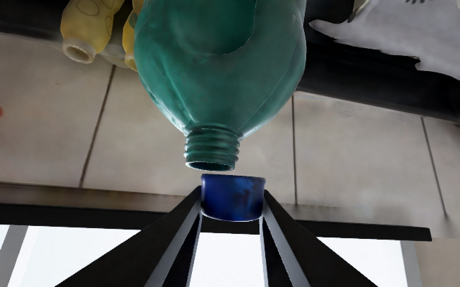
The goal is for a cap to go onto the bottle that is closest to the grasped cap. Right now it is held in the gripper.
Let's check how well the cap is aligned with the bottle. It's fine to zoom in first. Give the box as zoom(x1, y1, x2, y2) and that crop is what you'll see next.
zoom(160, 117, 330, 287)
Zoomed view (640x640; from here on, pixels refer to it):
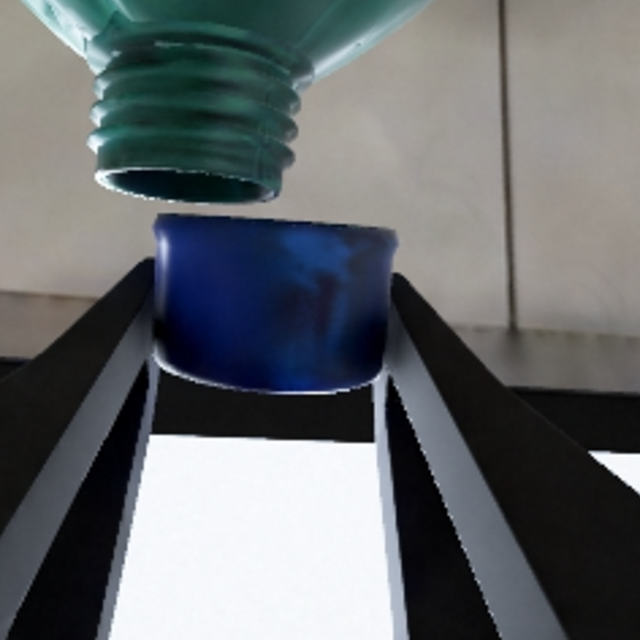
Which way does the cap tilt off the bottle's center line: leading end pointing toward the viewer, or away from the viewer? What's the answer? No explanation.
Toward
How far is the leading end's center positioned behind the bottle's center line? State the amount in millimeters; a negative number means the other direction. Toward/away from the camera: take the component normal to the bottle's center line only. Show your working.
Leading end at [276, 221], bottle at [188, 188]
Gap along the axis ≈ 3.9 mm
Pushed straight on, it lands at [278, 194]
Its miss has a component of 1.7 px toward the viewer
Scale that way ≈ 1.24 px/mm
Offset = 1.7 / 1.24 = 1.4 mm
Final answer: -1.4
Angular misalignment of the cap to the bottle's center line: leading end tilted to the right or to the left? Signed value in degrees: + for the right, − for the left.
-1
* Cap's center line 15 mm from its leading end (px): [269, 328]
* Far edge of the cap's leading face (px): [269, 218]
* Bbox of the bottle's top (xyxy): [93, 167, 280, 205]
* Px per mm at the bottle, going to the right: 6.8
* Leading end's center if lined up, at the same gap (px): [185, 215]
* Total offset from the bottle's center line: 13.1 mm
